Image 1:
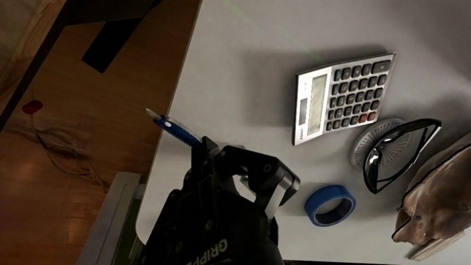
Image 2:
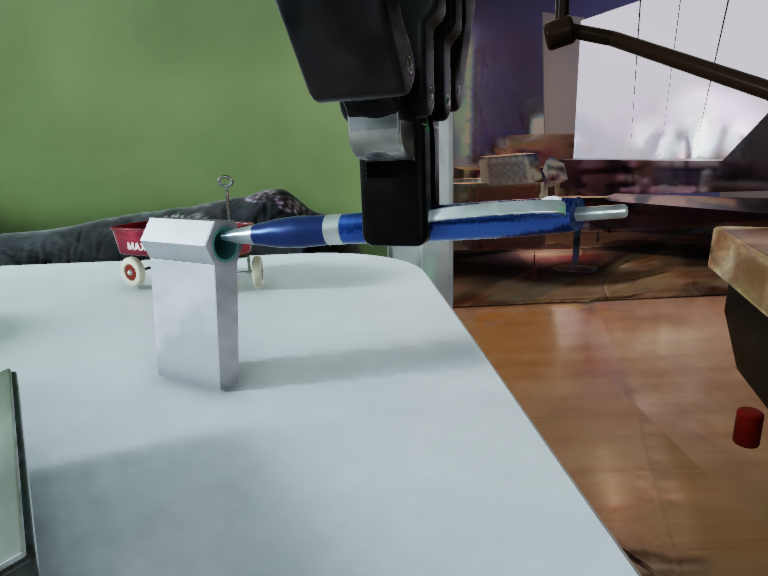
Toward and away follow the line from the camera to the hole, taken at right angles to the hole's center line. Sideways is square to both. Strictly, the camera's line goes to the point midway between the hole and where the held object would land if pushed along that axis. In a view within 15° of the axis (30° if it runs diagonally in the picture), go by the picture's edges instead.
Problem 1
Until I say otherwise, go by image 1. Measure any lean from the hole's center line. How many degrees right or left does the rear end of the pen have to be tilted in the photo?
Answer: 10° right.
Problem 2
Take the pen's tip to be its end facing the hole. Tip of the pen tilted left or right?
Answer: Right
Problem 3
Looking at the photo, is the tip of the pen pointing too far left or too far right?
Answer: It's pointing too far right.
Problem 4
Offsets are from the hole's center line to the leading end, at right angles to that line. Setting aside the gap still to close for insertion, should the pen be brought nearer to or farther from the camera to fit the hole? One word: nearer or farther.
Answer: farther
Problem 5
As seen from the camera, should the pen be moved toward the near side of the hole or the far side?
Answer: far
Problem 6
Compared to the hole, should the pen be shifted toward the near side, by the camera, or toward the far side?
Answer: Toward the far side, 3.5 mm.
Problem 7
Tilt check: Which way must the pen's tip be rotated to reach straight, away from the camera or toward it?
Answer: The tip must be rotated 2° toward the camera.
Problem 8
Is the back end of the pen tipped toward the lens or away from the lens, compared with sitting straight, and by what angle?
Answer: Toward the lens, 2°
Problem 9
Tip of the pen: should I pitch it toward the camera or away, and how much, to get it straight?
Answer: Toward, 2°
